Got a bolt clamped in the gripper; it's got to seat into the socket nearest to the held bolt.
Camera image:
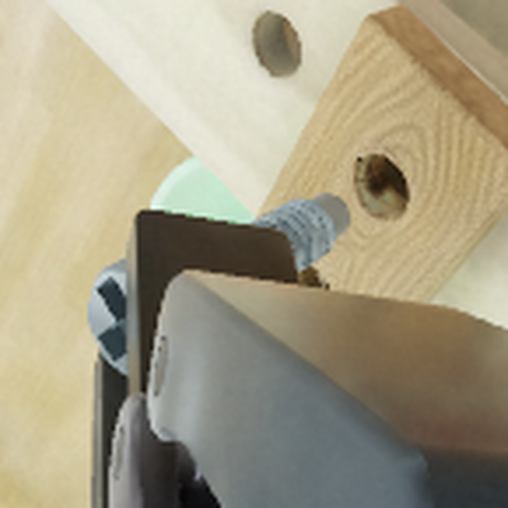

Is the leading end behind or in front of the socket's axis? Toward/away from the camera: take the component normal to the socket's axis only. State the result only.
in front
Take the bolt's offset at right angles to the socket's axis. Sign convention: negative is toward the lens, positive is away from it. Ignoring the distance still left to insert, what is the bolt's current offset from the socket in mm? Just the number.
-2
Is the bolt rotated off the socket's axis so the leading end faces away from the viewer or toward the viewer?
away
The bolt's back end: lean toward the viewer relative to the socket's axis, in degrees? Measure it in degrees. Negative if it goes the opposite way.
11
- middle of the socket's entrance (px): (379, 187)
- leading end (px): (331, 214)
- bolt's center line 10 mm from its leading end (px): (301, 232)
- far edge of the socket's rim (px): (358, 199)
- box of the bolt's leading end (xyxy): [311, 191, 352, 236]
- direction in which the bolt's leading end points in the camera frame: [0.53, -0.32, 0.78]
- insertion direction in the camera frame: [0.66, -0.37, 0.65]
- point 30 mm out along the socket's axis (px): (269, 247)
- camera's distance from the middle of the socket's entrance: 19.0 cm
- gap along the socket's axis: 15 mm
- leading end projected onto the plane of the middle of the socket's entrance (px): (385, 184)
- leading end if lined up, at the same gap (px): (325, 217)
